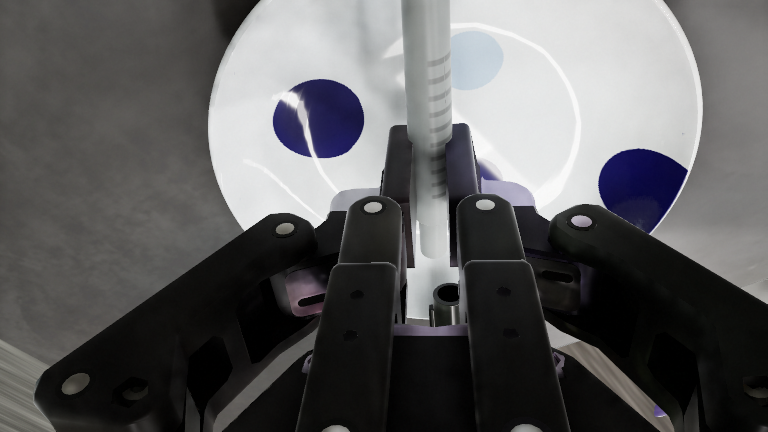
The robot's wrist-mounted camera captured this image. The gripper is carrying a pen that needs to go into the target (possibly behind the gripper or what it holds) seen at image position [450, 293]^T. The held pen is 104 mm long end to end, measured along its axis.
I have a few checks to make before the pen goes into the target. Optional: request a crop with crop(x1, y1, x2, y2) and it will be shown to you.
crop(310, 140, 540, 370)
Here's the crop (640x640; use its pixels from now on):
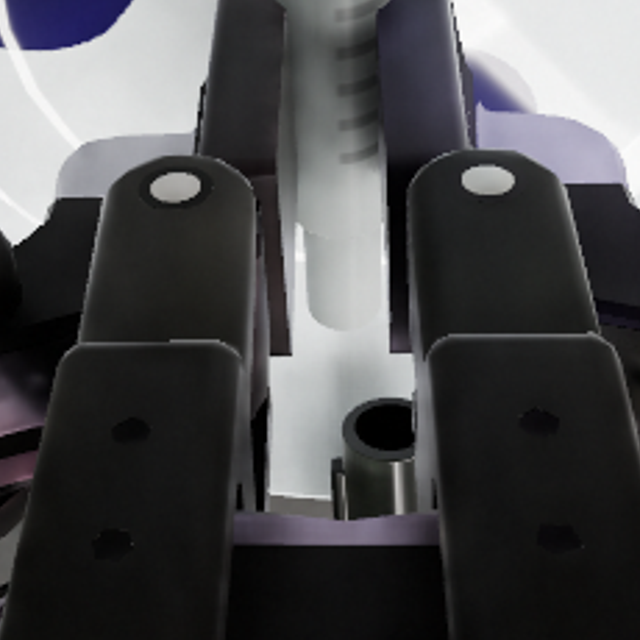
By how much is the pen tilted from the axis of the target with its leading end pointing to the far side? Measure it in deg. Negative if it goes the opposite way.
16.3
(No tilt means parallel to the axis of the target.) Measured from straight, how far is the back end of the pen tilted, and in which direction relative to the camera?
16.3°, toward the camera
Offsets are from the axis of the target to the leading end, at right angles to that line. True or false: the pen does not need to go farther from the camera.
False
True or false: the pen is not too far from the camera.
True
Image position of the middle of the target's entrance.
(390, 426)
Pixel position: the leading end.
(344, 301)
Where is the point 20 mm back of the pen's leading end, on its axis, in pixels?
(340, 187)
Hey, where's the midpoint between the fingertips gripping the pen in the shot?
(335, 44)
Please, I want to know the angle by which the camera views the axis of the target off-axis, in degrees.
49.6
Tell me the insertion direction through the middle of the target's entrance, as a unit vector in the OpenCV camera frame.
[0.08, 0.84, 0.54]
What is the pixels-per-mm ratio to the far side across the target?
5.3
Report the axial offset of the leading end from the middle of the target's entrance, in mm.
21
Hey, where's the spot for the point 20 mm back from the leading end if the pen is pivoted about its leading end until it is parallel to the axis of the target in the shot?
(338, 153)
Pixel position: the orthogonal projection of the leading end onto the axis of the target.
(387, 289)
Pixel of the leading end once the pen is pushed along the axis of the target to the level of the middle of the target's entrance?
(349, 439)
